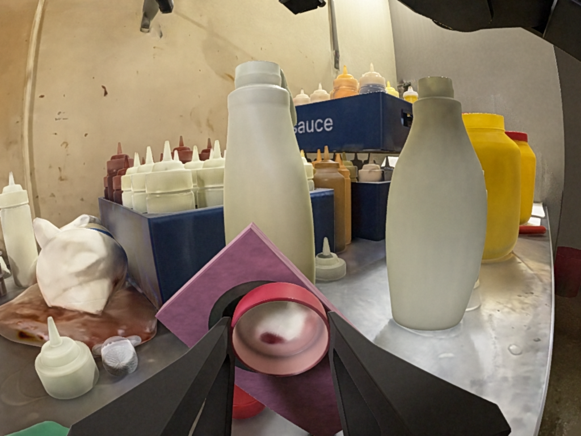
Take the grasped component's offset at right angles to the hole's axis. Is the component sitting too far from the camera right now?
No
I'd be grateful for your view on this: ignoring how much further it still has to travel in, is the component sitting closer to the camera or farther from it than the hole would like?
closer
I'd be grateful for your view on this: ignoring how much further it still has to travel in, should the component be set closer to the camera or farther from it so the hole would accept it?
farther
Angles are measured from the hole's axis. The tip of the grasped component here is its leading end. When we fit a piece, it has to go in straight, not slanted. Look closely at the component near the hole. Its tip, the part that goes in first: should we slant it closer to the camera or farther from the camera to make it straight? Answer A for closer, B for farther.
B
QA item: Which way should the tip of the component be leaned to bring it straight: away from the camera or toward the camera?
The tip should be leaned 3° away from the camera.
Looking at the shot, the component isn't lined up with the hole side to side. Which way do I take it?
Left
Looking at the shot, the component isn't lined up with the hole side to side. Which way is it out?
Right
